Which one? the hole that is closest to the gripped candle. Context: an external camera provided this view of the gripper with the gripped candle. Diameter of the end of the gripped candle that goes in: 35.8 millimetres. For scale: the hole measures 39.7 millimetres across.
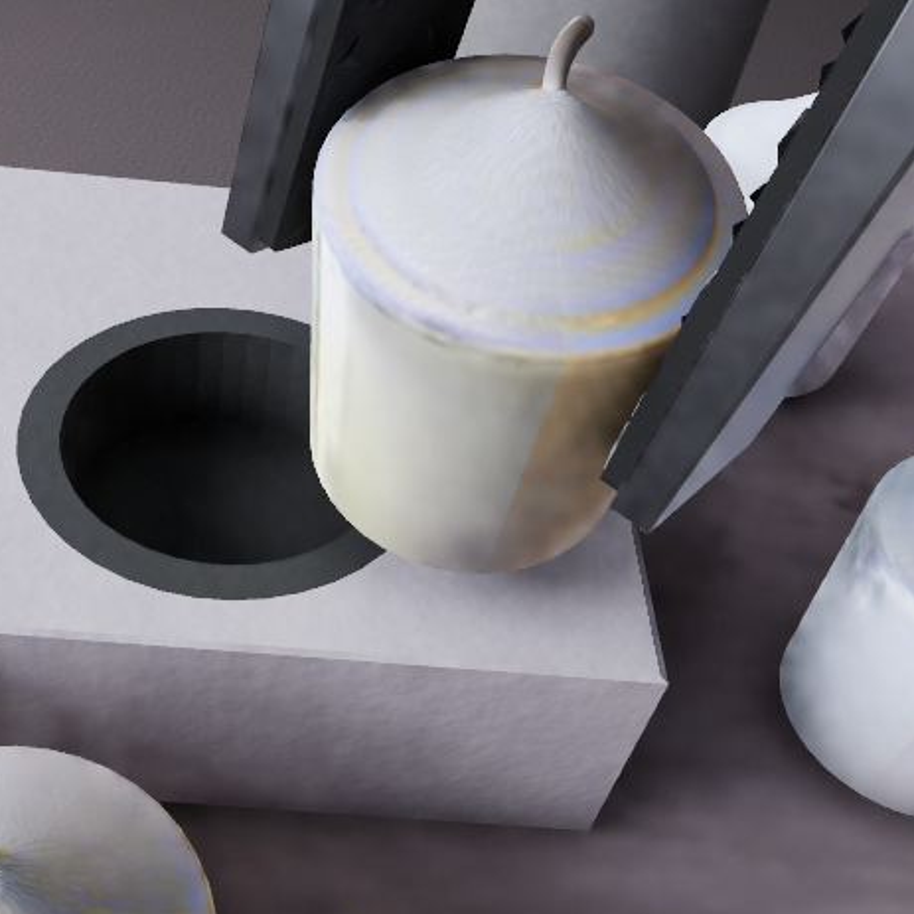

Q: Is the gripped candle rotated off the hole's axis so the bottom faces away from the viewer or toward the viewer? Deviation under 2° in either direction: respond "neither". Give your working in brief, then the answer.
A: If it were straight, the gripped candle would be seen about 47° from end-on
It's seen about 38° from end-on
Its back end leans 47 - 38 = 9° toward the viewer, so its bottom points away from the viewer
So: Away
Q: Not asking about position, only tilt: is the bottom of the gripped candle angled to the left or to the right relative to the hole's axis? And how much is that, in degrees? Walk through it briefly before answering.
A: Bottom at [462, 451]
30 mm back along its center line: [510, 256]
If it were straight, that would be at [522, 225]
The difference has a component of 10.7 px to the left
At about 10.79 px/mm, that's 10.7 / 10.79 = 1.0 mm
Its back end leans asin(1.0 / 30) = 2° that way, so its bottom points to the right
So: 2° right
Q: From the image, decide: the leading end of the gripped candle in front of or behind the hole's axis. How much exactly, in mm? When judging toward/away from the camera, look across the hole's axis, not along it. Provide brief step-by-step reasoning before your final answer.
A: Bottom at [462, 451], hole at [226, 438]
Gap along the axis ≈ 9.5 mm
Pushed straight in, it lands at [447, 509]
Its miss has a component of 34.5 px toward the viewer
Scale that way ≈ 5.97 px/mm
Offset = 34.5 / 5.97 = 5.8 mm
So: 5.8 mm in front
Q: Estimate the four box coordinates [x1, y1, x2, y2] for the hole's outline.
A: [59, 332, 390, 564]
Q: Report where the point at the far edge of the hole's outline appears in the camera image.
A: [252, 334]
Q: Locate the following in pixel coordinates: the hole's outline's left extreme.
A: [64, 412]
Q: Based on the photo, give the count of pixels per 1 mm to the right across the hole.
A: 8.3
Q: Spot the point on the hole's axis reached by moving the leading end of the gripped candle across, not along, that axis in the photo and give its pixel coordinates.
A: [230, 379]
